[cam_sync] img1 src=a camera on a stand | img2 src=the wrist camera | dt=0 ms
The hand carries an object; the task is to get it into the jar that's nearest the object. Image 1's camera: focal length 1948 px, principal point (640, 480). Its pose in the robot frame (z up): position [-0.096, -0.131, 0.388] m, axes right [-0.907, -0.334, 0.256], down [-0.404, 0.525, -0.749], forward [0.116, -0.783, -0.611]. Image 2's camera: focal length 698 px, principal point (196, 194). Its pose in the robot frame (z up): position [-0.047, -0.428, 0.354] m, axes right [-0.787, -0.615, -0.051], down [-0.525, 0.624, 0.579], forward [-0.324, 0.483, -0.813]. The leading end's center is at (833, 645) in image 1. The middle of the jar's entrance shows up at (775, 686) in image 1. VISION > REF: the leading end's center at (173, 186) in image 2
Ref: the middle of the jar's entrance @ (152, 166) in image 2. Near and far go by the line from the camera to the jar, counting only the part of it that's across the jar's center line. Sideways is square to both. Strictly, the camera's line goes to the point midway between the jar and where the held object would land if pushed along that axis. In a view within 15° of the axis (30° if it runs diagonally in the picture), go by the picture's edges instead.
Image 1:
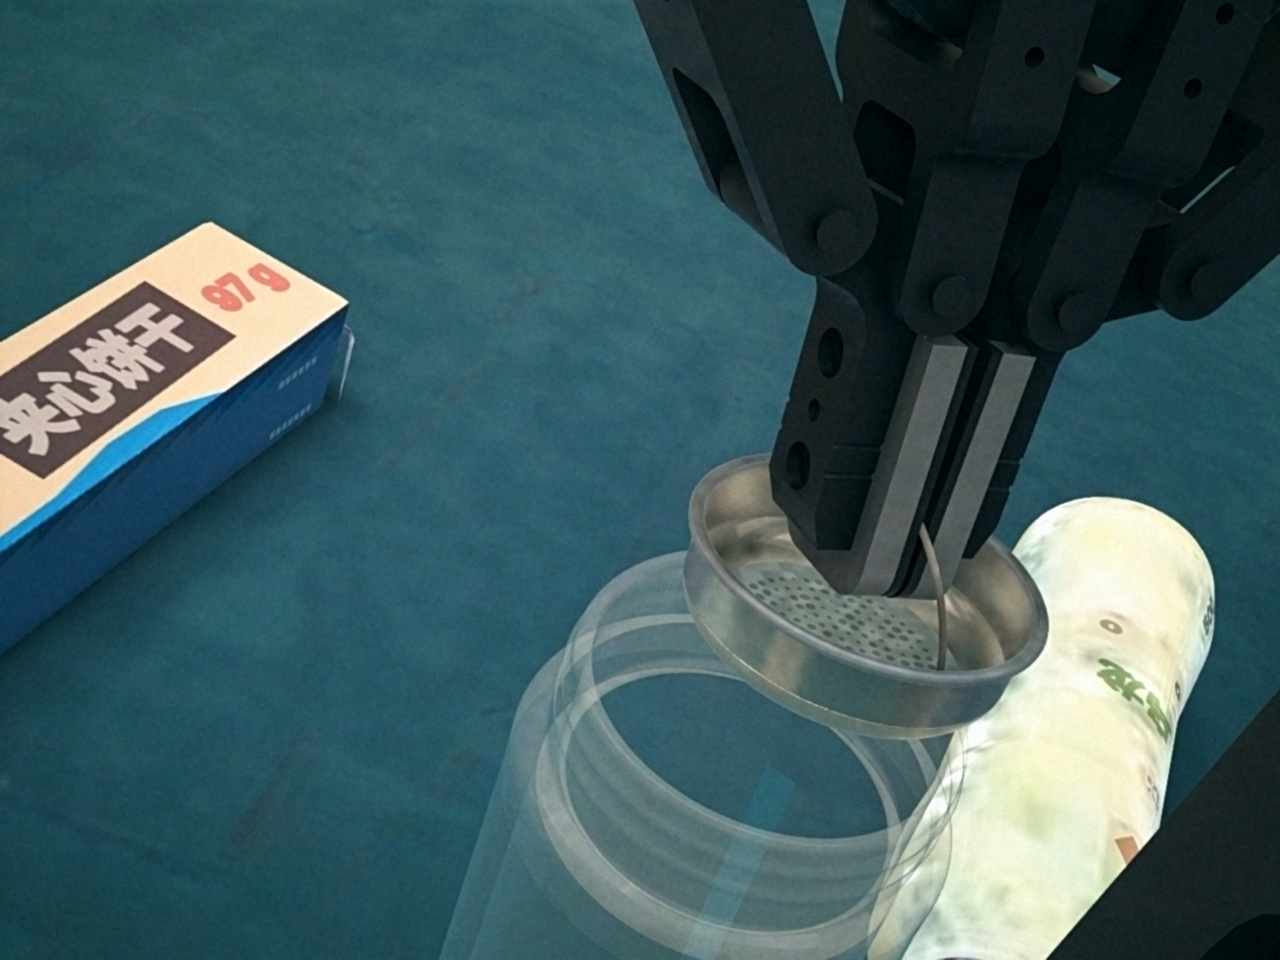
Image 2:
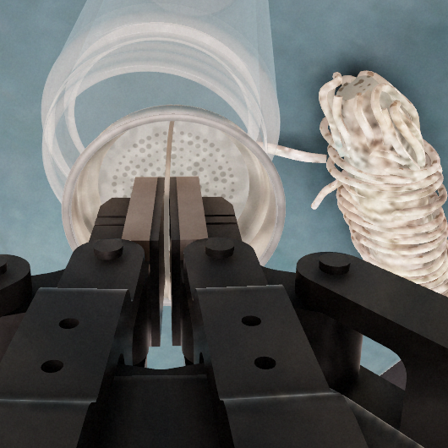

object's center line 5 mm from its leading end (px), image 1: (845, 617)
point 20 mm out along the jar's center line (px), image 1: (819, 585)
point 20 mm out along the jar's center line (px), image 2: (144, 212)
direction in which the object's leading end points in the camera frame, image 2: [-0.03, -0.47, 0.88]
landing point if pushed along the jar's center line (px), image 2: (176, 168)
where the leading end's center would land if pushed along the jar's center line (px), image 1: (814, 686)
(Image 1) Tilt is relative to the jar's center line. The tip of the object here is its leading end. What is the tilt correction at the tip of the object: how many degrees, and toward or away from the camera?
8.5° away from the camera
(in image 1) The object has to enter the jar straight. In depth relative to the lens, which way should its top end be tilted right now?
Toward the lens
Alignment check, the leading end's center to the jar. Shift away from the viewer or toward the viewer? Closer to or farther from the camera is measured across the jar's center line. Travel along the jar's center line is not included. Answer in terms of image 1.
toward
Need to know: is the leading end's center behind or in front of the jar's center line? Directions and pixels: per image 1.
behind
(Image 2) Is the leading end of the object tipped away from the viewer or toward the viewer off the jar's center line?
away
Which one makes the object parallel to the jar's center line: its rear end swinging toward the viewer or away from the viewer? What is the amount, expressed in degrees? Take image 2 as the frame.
away, 7.8°
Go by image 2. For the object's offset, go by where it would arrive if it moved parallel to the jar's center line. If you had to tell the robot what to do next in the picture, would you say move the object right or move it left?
I'd say move it left.
